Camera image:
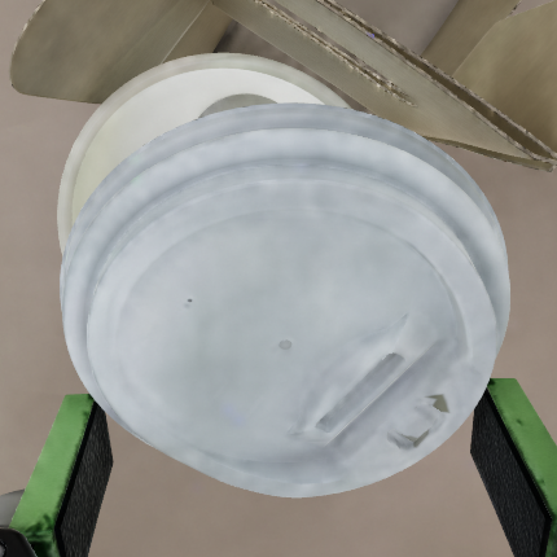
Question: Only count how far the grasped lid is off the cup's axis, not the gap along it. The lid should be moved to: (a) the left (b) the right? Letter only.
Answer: a

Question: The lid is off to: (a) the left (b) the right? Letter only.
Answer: b

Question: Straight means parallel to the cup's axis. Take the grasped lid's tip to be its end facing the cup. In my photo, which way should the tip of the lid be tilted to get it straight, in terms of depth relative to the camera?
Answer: Away from the camera

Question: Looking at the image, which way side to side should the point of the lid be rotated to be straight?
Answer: Right

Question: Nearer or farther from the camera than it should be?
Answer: farther

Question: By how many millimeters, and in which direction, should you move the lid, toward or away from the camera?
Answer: 8.3 mm toward the camera

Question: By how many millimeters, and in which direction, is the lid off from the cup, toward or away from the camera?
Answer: 8.3 mm away from the camera
